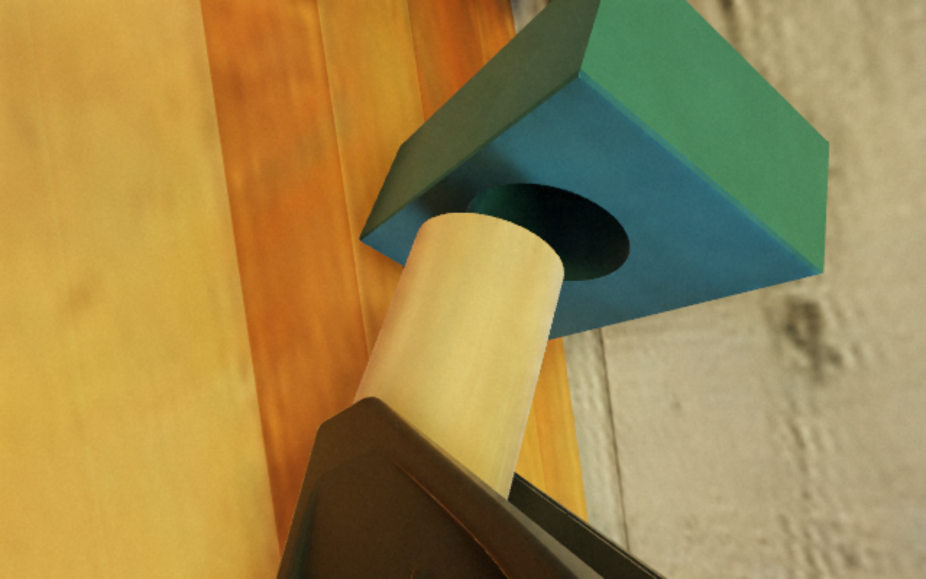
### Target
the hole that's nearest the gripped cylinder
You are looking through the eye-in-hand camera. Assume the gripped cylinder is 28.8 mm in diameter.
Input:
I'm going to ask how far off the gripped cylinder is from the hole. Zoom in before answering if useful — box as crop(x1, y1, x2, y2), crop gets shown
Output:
crop(290, 90, 700, 500)
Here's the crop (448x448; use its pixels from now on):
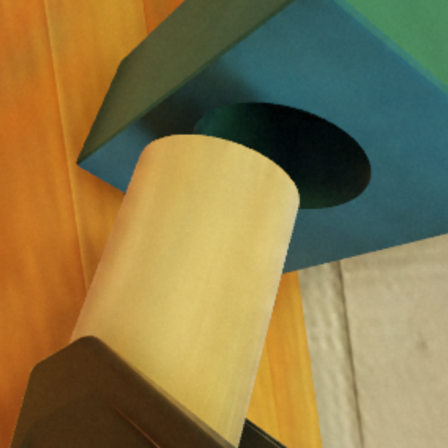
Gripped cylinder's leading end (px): [218, 181]
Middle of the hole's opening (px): [278, 161]
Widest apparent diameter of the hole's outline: 183 px
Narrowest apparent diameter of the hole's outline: 99 px
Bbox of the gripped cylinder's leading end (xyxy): [140, 131, 300, 221]
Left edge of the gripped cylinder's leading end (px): [140, 158]
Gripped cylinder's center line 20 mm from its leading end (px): [186, 285]
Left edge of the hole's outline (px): [192, 135]
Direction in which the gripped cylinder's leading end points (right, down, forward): [0.29, -0.87, 0.41]
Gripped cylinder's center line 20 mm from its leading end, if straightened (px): [185, 283]
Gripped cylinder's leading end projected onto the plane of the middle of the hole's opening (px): [232, 138]

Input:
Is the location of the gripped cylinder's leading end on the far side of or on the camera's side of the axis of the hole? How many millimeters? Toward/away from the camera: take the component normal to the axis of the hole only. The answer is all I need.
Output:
3 mm to the camera's side

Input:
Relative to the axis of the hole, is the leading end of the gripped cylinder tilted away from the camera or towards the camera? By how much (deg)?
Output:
1° towards

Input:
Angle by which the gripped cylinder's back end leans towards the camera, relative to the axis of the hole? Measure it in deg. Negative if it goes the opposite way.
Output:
-1

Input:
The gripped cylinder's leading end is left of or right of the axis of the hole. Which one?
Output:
Left

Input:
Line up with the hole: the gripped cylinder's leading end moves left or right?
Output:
Right

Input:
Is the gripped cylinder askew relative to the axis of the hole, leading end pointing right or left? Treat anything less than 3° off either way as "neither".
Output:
neither
